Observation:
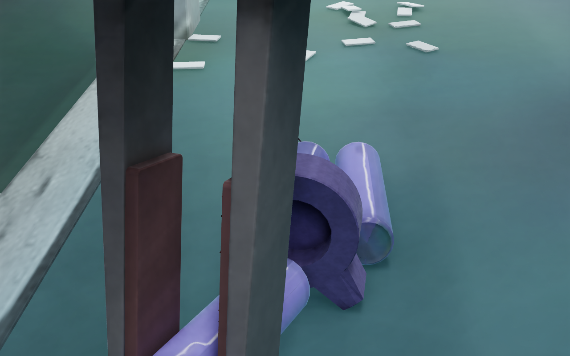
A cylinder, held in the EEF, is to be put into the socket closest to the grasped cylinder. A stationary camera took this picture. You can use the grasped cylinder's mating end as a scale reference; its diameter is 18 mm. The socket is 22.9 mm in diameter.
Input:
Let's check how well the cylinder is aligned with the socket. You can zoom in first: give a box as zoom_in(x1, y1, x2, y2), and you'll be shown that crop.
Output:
zoom_in(150, 106, 400, 356)
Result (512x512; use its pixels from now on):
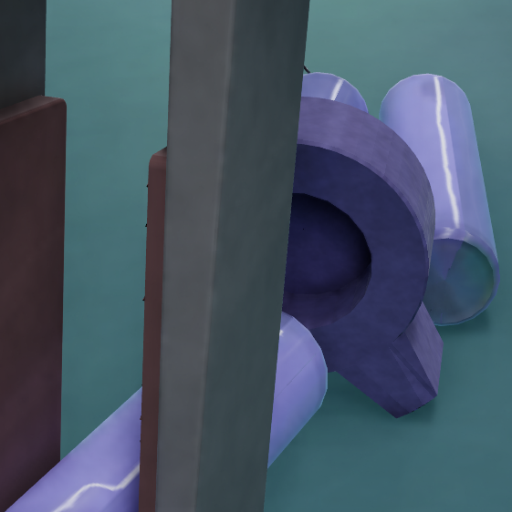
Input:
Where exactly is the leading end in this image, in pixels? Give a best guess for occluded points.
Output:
(266, 365)
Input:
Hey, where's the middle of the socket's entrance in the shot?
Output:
(294, 262)
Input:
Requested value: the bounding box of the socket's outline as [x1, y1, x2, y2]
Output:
[217, 193, 371, 328]
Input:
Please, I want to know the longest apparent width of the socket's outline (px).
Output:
155
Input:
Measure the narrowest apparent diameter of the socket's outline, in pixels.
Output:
134
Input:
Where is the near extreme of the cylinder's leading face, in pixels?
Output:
(284, 307)
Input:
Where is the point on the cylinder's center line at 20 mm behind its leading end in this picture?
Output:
(204, 428)
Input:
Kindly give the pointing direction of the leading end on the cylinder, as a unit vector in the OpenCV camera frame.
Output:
[0.38, -0.29, 0.88]
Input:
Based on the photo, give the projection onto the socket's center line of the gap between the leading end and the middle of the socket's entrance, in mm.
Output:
27.7
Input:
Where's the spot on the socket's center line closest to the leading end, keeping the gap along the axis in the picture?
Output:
(265, 362)
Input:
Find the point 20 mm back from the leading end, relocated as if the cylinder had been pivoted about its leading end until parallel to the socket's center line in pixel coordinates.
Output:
(242, 451)
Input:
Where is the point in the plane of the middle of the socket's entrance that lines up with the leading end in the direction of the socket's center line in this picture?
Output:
(295, 264)
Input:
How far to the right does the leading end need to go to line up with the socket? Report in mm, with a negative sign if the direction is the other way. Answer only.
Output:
-0.3
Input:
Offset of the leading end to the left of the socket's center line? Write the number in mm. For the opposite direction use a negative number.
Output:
-0.3
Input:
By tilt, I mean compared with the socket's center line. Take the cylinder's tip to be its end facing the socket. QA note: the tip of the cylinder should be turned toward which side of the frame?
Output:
Left
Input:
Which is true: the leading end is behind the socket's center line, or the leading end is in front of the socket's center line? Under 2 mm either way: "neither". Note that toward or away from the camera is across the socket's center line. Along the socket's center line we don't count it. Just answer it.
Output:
neither
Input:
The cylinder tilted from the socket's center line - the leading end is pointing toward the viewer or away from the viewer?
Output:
Away
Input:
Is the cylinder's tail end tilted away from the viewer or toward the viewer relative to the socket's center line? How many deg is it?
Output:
3.4° toward
